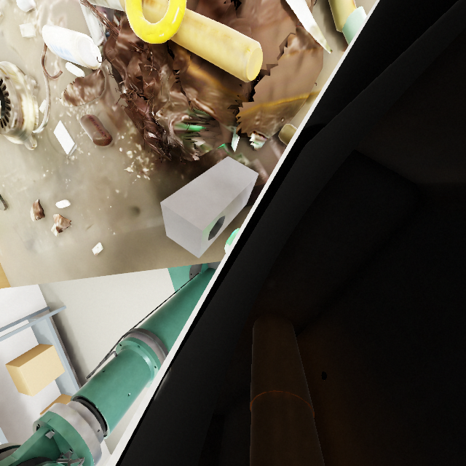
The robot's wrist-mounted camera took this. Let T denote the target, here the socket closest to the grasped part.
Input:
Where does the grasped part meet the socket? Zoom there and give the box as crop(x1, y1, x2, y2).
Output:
crop(160, 180, 260, 280)
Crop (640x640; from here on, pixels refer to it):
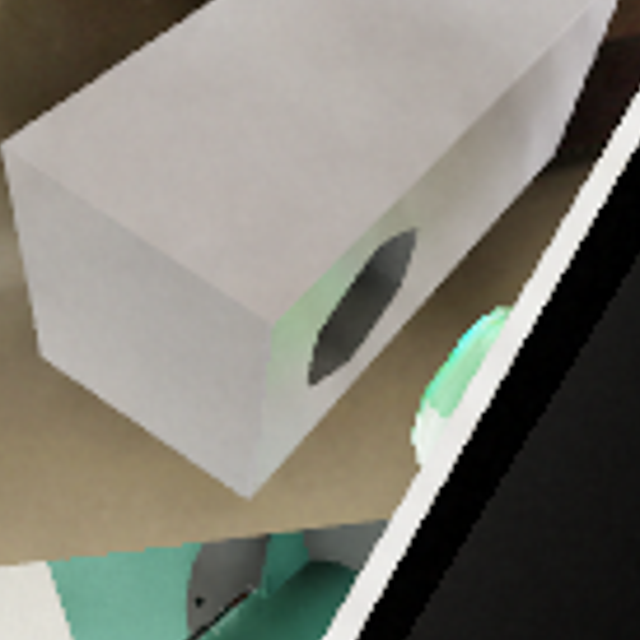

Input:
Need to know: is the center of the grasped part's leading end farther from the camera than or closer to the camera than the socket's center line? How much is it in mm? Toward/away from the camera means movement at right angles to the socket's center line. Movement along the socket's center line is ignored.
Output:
Hard to tell from this view: somewhere between 2.0 mm closer and 9.0 mm farther. I'd look again from closer, or from another side.

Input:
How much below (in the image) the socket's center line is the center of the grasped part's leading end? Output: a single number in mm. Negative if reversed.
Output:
0.3

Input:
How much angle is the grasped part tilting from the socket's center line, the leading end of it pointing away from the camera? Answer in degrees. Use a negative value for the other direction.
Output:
4
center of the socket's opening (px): [363, 307]
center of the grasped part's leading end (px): [452, 368]
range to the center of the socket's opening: 13.9 cm
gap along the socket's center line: 14.2 mm
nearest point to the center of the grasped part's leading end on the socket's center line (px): [453, 365]
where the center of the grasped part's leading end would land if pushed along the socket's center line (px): [363, 310]
